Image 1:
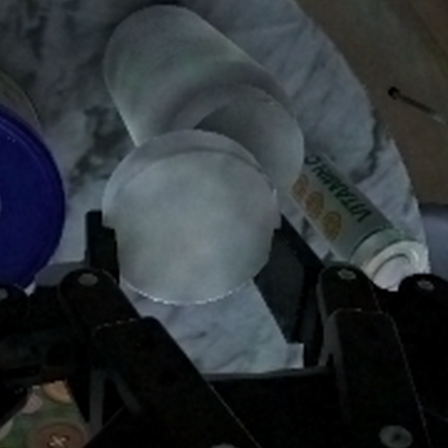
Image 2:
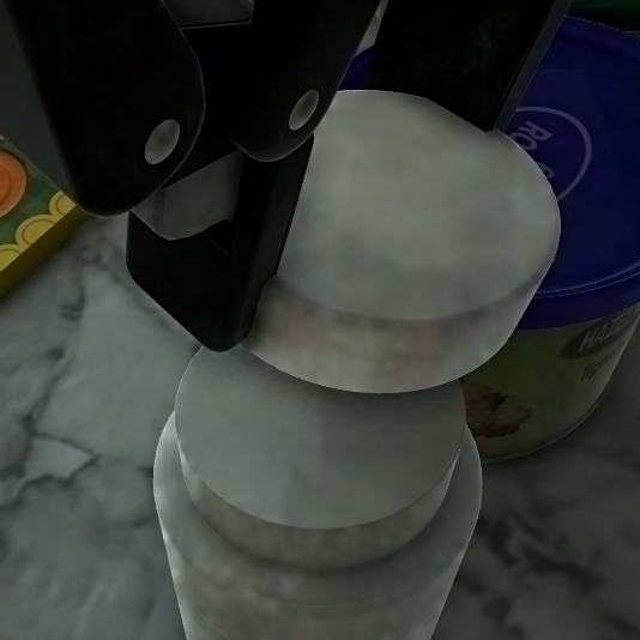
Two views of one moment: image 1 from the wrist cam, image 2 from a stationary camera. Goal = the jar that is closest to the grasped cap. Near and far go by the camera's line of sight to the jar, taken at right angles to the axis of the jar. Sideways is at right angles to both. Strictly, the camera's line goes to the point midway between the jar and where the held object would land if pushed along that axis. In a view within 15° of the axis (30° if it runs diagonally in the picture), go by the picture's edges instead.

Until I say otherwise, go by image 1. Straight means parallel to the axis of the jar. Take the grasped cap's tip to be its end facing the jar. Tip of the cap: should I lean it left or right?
Left.
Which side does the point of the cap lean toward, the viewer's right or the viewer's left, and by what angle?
The viewer's right, 2.7°
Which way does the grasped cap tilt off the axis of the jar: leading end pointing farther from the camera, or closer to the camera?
farther
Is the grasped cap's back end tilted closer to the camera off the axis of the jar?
yes
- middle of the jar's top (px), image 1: (242, 164)
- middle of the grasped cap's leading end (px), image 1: (186, 208)
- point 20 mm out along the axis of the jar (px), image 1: (269, 200)
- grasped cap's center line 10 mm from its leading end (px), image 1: (192, 225)
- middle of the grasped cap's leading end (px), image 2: (357, 267)
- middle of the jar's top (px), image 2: (314, 405)
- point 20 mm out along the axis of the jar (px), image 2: (320, 313)
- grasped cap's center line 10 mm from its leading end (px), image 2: (375, 215)
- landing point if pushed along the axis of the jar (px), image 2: (353, 301)
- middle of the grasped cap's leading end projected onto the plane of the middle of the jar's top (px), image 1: (179, 195)
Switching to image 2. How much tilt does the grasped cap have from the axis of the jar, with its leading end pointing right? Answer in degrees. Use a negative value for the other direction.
-9.2
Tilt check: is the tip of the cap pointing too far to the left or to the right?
left
